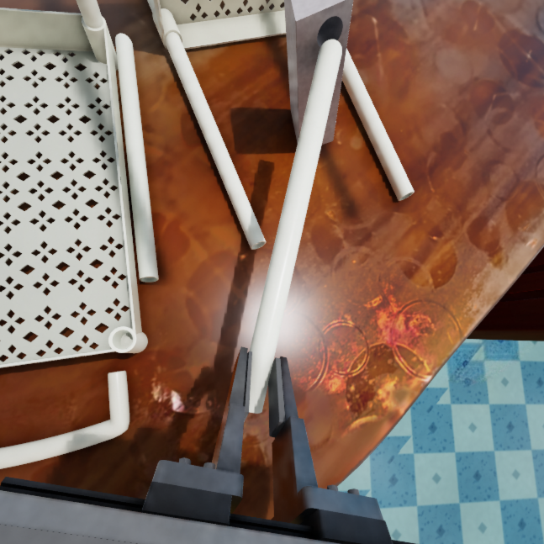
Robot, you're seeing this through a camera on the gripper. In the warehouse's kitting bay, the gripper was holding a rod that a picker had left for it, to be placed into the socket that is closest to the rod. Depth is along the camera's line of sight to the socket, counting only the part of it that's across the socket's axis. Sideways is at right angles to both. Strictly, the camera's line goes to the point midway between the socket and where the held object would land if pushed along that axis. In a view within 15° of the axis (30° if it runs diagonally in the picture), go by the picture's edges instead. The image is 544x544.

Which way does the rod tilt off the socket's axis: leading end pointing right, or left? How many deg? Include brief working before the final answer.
Leading end at [330, 53]
50 mm back along its center line: [315, 118]
If it were straight, that would be at [345, 117]
The difference has a component of 30.0 px left
At about 1.77 px/mm, that's 30.0 / 1.77 = 16.9 mm
Its back end leans asin(16.9 / 50) = 20° that way, so its leading end points right
So: 20 degrees right

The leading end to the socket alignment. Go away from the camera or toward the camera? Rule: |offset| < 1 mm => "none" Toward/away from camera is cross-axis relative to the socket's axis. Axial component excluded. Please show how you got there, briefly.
Leading end at [330, 53], socket at [329, 33]
Gap along the axis ≈ 9.3 mm
Pushed straight in, it lands at [327, 41]
Its miss has a component of 6.0 px away from the camera
Scale that way ≈ 1.53 px/mm
Offset = 6.0 / 1.53 = 3.9 mm
So: Toward

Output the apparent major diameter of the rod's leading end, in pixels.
28

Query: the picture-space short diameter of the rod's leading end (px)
23

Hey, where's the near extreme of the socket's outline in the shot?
[326, 19]

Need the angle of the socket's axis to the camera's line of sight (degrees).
39

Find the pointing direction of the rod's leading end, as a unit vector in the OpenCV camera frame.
[0.23, -0.97, 0.09]

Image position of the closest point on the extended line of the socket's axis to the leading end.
[332, 44]

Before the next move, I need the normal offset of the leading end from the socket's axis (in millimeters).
4.6
